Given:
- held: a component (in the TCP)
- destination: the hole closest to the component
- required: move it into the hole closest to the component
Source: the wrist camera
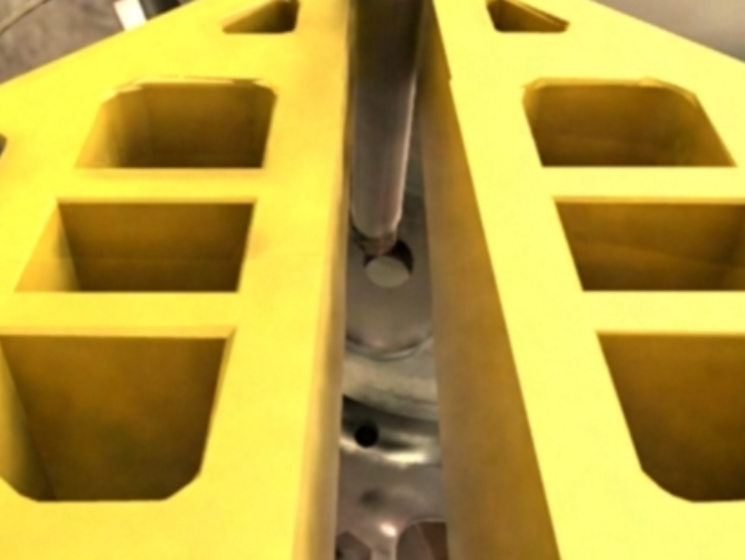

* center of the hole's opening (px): [388, 261]
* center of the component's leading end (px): [374, 234]
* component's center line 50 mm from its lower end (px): [386, 56]
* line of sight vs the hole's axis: 13°
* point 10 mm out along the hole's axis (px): [390, 240]
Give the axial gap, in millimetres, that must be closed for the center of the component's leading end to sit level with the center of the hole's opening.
Unclear from nearly end-on: about 0 to 5 mm. A look from the side would settle it.
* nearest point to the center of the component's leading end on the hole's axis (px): [389, 255]
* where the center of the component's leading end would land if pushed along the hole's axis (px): [374, 241]
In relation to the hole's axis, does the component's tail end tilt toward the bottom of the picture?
no
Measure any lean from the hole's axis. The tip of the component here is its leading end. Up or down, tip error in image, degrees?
Down 3°
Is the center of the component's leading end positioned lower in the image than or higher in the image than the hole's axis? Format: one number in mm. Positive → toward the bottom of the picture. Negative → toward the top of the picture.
-2.4
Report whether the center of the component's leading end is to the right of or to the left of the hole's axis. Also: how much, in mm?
left, 1.6 mm
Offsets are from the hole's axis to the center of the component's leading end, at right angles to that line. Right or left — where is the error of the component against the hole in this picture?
Left
